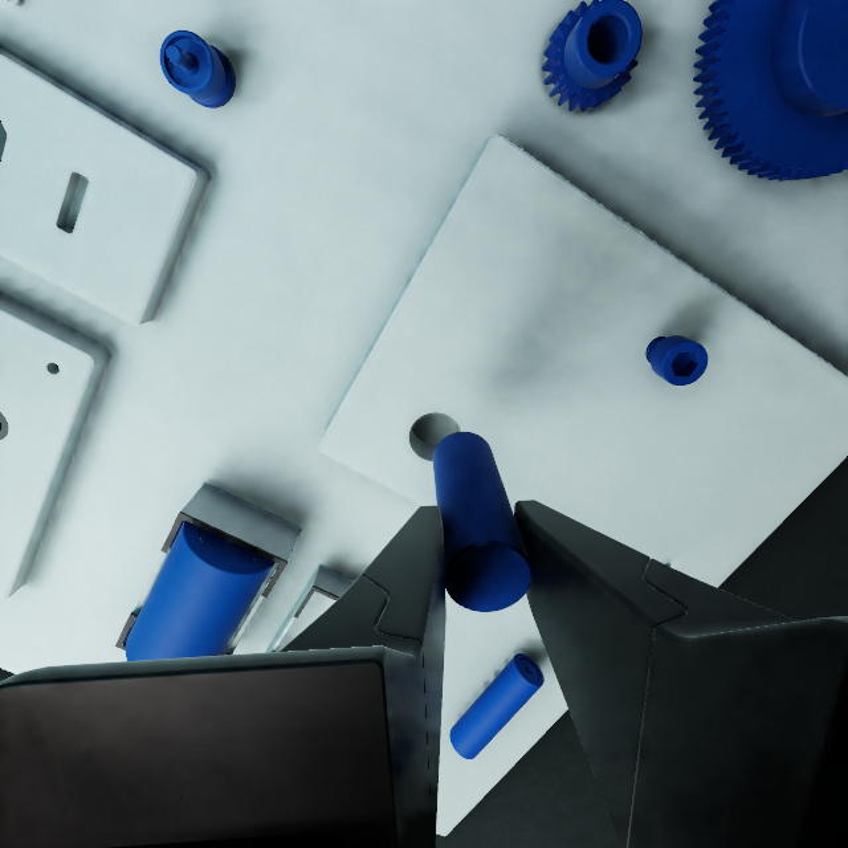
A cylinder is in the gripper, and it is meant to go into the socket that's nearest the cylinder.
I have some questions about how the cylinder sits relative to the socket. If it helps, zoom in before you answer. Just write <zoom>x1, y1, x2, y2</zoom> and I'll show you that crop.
<zoom>300, 340, 600, 640</zoom>
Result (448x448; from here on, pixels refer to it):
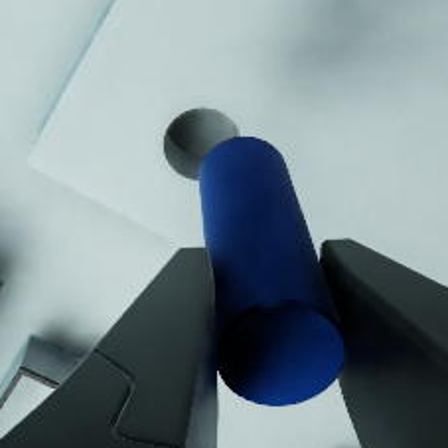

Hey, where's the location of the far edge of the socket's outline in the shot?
(207, 180)

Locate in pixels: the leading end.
(242, 175)

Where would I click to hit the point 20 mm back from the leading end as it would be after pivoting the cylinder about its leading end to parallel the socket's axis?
(251, 230)

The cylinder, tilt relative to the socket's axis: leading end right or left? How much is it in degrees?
1° left

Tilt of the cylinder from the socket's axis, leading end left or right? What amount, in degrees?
1° left

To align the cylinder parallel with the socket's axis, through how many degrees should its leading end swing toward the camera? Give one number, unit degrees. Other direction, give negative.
-1

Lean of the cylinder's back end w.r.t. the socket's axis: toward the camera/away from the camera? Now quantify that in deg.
1° away

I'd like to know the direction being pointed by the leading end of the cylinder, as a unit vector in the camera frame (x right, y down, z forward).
[-0.03, -0.38, 0.92]

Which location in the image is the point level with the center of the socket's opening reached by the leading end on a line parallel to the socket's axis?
(234, 124)

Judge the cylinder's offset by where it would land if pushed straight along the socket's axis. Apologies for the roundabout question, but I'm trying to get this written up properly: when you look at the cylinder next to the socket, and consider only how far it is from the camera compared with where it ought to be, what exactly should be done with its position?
Move it farther from the camera

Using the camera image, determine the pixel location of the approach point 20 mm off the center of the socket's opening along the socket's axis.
(205, 186)

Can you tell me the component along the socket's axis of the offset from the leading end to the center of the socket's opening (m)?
0.025

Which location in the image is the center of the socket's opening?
(202, 145)

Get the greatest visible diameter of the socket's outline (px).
78

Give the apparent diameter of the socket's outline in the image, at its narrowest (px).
72

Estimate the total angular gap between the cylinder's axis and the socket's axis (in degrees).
2
